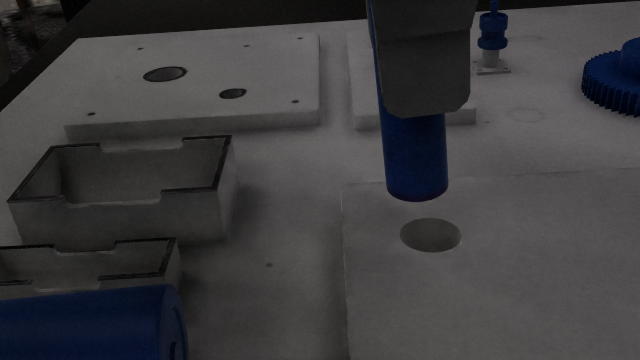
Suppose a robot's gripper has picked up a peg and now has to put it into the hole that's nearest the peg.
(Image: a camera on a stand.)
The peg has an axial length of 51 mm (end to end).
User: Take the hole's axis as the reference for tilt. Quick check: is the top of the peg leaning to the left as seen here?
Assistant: Yes.

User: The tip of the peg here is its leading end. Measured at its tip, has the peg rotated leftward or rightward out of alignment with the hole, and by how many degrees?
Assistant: Rightward, 4°

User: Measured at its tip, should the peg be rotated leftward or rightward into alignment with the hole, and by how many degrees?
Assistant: Leftward, 4°

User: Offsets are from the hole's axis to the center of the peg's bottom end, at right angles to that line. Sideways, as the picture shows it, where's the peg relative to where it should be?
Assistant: Too far left

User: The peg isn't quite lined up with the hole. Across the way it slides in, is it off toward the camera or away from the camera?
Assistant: toward

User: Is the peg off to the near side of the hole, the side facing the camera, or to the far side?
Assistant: near

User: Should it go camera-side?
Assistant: No.
